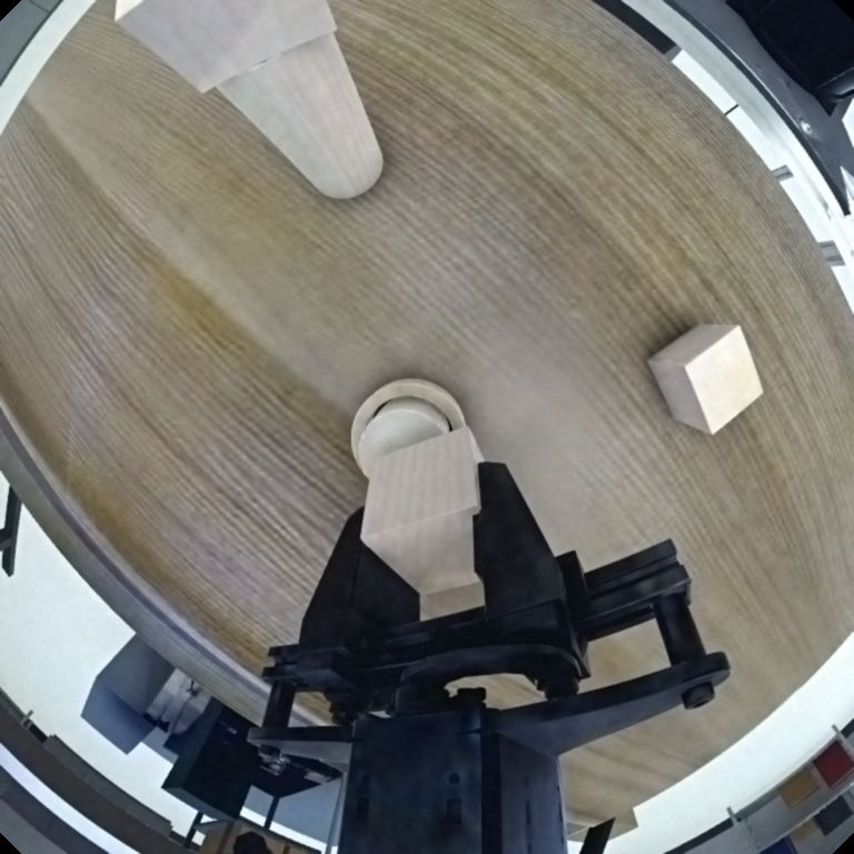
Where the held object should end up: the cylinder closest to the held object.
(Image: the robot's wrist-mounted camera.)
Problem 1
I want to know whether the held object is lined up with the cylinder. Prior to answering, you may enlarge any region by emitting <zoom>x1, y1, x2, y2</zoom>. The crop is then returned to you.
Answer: <zoom>320, 280, 640, 600</zoom>
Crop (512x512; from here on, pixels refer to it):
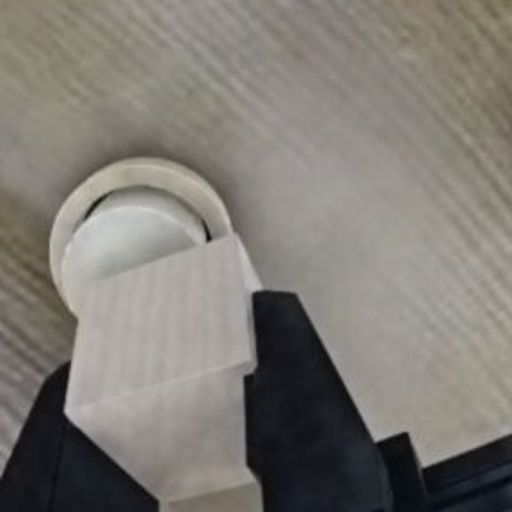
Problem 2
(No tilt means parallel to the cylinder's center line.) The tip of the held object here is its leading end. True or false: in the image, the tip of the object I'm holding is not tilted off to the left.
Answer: False
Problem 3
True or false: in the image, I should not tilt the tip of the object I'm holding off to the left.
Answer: True
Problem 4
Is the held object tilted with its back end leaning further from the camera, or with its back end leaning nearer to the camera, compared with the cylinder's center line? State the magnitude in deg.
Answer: 22 degrees further
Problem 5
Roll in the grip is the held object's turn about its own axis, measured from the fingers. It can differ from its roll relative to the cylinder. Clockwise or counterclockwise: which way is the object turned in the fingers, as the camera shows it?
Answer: clockwise
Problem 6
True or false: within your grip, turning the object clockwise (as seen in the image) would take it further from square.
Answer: True
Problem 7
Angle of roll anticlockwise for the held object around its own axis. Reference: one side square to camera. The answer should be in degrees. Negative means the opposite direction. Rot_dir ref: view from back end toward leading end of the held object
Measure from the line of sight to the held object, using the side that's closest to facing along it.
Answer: 22
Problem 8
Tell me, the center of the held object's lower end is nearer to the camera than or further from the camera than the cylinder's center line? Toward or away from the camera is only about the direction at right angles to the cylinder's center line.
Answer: Further
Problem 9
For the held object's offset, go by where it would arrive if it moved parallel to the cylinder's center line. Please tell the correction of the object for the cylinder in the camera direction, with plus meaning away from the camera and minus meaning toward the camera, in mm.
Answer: -2 mm
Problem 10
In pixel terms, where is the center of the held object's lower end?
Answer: [190, 316]
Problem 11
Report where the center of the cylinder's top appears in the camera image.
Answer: [133, 279]
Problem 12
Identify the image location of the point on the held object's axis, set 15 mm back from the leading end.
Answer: [191, 376]
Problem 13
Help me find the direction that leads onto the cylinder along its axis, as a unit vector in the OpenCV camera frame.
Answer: [0.05, -0.22, 0.97]
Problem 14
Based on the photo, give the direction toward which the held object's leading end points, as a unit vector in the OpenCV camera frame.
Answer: [0.01, -0.58, 0.81]
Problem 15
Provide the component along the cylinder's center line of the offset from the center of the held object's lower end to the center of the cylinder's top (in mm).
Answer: 8
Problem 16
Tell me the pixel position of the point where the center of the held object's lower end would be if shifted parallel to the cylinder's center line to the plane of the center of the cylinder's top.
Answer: [191, 301]
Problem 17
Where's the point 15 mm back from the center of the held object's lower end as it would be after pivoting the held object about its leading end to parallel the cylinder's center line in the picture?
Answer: [188, 347]
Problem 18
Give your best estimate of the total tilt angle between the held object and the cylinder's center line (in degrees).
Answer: 23
